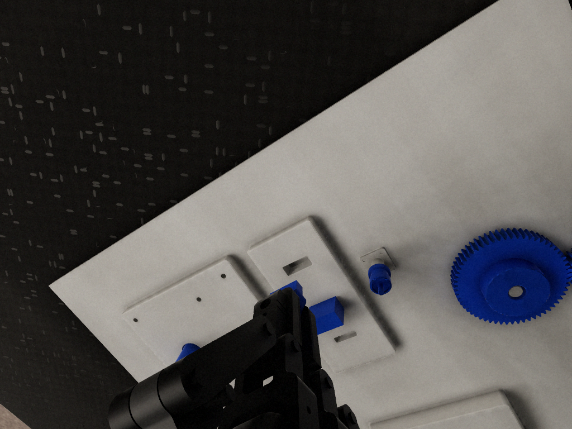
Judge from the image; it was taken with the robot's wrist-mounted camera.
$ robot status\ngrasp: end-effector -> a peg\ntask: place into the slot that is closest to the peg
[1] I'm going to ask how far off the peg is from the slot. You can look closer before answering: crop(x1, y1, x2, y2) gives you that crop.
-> crop(240, 220, 340, 320)
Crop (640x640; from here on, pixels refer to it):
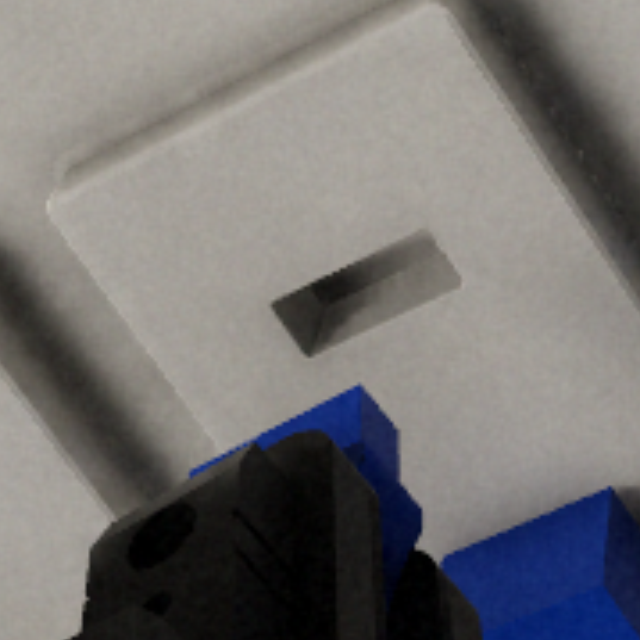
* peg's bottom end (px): [293, 451]
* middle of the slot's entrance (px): [366, 295]
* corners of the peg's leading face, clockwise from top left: [188, 471], [360, 383], [399, 431], [228, 517]
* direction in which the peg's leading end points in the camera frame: [0.03, -0.46, 0.89]
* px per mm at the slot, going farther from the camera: 8.2
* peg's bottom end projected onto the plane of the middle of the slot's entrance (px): [352, 253]

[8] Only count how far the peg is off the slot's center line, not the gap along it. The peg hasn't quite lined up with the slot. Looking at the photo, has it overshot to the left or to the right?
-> It has overshot to the left.

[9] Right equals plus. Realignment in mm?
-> 3 mm

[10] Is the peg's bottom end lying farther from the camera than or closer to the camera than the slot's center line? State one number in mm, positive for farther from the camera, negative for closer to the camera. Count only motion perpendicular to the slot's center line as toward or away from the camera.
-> -4

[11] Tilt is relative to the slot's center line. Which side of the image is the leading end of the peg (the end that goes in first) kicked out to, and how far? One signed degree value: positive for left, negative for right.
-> 9°

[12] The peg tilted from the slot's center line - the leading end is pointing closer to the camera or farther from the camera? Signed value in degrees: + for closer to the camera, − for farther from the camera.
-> 2
